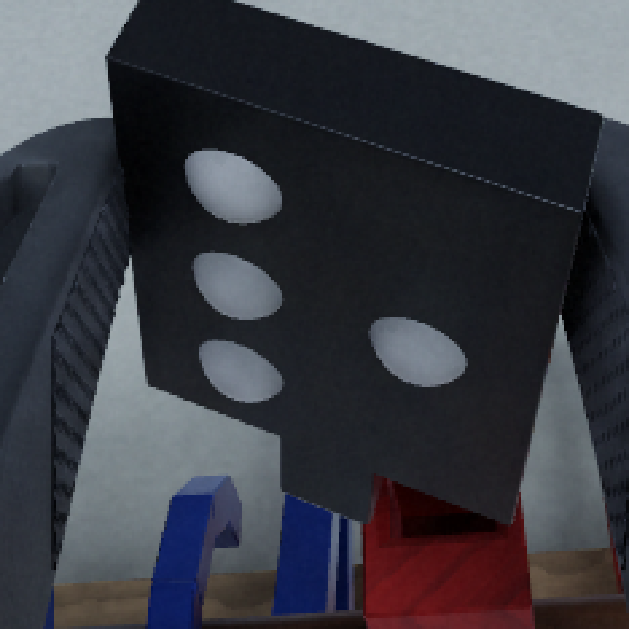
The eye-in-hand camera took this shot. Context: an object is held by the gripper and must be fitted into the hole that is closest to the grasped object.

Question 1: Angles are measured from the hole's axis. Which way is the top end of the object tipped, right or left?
It's tipped right.

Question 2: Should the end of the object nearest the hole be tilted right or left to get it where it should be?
right

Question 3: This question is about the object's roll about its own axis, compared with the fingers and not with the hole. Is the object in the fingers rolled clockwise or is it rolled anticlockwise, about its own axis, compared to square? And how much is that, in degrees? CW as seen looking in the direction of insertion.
clockwise, 19°

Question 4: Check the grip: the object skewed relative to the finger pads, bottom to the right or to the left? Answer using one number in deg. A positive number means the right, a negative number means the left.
0

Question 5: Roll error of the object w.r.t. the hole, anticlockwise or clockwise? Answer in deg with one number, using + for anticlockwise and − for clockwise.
-20

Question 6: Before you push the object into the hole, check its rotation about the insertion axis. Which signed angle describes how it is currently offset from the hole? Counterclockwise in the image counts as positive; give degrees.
-20°

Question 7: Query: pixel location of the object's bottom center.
(333, 491)

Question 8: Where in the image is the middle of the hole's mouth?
(440, 490)

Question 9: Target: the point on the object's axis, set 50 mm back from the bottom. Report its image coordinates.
(348, 151)

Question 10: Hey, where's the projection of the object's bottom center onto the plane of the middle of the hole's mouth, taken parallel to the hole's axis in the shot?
(339, 511)
